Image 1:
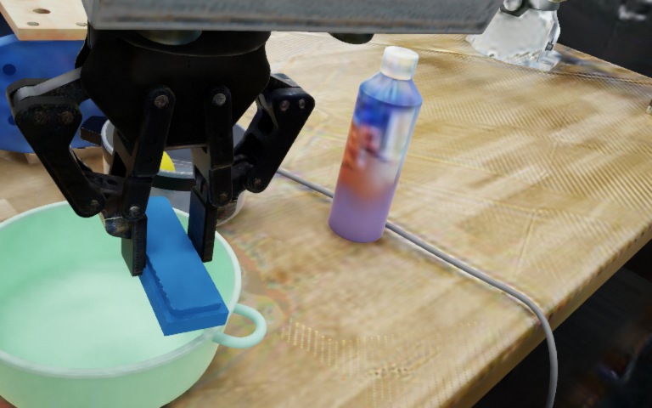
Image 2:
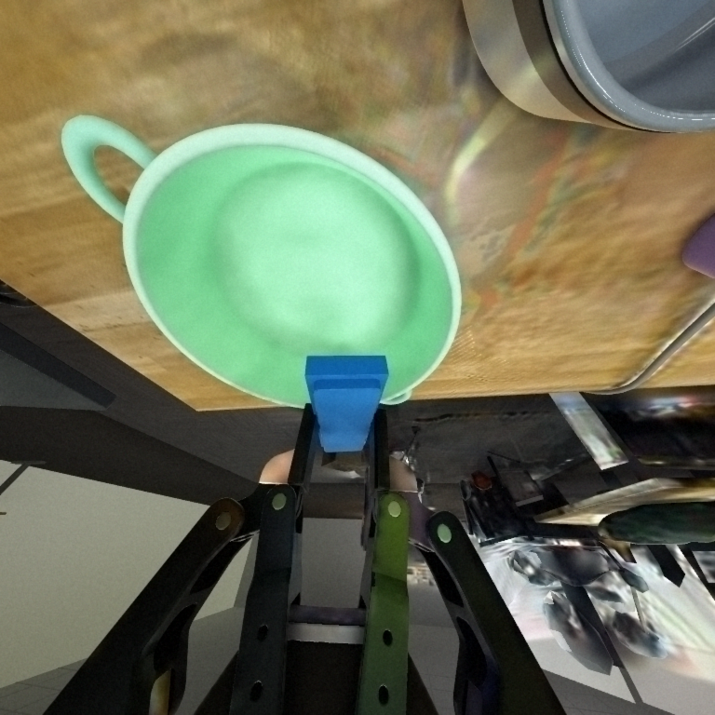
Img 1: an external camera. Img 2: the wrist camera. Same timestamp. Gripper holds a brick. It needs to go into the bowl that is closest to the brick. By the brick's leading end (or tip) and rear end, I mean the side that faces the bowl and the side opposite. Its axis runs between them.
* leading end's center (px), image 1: [164, 266]
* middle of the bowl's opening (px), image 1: [106, 269]
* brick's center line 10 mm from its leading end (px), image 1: [167, 252]
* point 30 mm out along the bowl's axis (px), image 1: [106, 226]
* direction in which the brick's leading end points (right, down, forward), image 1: [-0.31, 0.81, 0.50]
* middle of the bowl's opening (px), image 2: [306, 340]
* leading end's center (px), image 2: [344, 405]
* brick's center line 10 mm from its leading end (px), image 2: [344, 422]
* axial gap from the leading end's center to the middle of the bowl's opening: 20 mm
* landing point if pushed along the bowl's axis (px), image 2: [346, 377]
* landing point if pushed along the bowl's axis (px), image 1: [162, 294]
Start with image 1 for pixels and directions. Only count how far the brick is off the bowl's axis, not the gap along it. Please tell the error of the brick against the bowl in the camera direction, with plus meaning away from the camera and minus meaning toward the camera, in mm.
-23 mm
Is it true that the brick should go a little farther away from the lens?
Yes
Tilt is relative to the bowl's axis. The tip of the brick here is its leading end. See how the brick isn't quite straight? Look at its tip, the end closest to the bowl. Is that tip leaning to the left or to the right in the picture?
Left
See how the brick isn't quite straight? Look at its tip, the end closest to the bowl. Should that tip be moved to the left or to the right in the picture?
Right
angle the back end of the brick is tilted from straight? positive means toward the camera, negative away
+2°
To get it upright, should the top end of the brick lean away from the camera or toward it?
away
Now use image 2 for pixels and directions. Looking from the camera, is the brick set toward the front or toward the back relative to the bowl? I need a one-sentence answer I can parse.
It is set toward the back.
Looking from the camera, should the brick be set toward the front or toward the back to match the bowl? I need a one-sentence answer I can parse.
It should be set toward the front.
